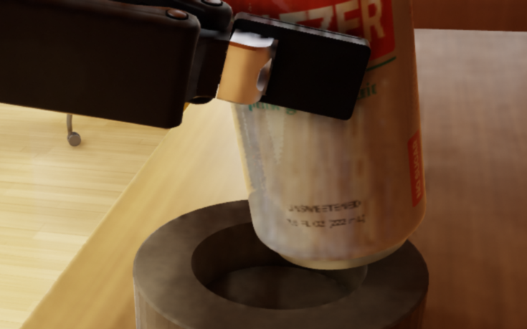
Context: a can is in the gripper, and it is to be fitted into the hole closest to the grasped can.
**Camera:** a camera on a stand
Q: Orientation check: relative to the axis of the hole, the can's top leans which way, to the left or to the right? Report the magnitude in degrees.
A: Left, 10 degrees
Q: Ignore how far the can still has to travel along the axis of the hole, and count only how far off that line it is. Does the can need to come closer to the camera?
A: Yes.
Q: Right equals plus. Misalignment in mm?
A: 20.8 mm
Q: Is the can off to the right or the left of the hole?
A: It's off to the right.
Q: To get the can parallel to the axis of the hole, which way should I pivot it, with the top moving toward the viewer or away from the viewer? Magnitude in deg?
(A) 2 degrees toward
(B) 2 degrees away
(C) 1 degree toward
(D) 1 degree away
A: B
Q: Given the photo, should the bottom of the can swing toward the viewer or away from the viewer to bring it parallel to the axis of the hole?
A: Toward
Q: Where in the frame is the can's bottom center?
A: (340, 233)
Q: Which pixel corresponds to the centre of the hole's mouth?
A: (278, 260)
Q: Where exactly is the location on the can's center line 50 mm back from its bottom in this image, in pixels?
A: (322, 97)
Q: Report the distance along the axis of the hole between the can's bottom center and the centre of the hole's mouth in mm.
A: 9.9 mm
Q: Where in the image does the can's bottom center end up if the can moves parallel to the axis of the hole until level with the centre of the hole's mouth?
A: (338, 258)
